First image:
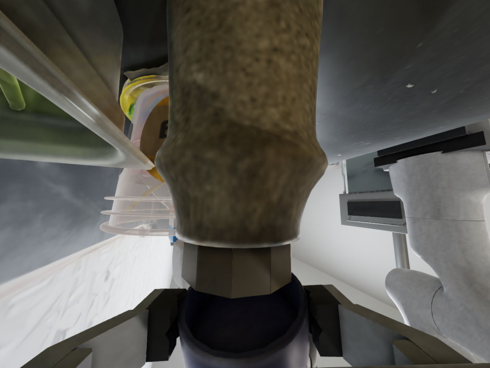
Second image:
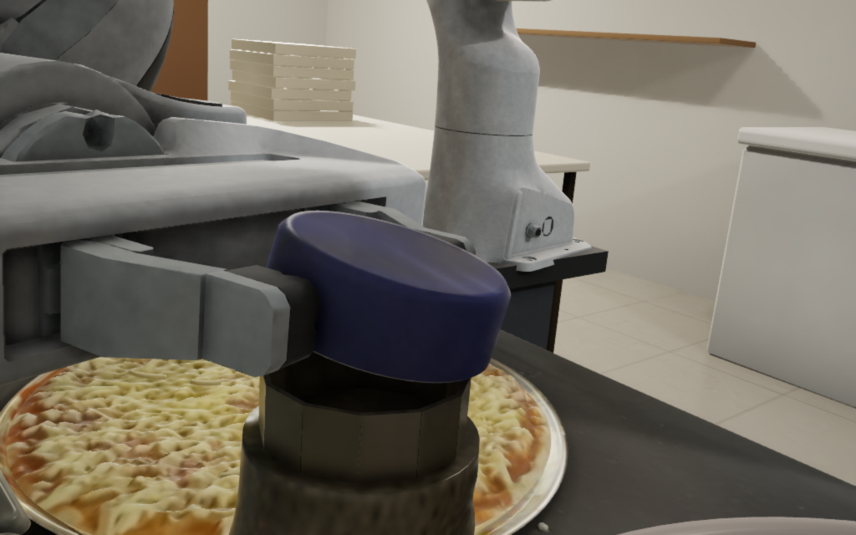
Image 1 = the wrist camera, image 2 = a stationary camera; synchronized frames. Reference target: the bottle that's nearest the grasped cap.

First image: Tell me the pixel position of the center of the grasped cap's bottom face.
(242, 288)

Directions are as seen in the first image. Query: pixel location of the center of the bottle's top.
(238, 266)

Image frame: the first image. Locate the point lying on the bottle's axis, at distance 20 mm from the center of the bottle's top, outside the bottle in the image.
(237, 312)

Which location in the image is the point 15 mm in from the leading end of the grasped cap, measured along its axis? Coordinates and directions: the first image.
(245, 318)

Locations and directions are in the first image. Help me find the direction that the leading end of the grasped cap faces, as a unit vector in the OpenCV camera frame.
[-0.09, -0.99, -0.05]

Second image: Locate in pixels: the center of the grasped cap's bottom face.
(375, 327)

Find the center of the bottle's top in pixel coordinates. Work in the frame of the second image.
(366, 368)

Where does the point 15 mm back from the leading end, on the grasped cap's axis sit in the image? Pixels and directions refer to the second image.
(392, 269)

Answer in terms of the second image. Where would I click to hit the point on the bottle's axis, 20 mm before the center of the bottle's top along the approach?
(371, 289)

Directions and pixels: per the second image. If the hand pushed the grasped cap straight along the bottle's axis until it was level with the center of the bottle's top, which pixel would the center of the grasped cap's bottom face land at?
(372, 365)

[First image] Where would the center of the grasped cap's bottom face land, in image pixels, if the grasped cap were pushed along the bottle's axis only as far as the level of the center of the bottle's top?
(243, 266)

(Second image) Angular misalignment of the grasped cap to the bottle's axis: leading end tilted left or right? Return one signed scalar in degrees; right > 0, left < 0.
-13

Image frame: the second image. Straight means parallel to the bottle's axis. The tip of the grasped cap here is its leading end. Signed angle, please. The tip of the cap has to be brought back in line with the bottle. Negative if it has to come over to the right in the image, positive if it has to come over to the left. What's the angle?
-13°

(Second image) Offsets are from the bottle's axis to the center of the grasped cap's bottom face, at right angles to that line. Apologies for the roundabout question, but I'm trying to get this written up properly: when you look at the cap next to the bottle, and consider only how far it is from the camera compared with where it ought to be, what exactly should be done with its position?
Move it closer to the camera

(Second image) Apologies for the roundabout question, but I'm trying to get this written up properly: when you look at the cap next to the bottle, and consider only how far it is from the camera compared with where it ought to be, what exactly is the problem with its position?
It's too far from the camera
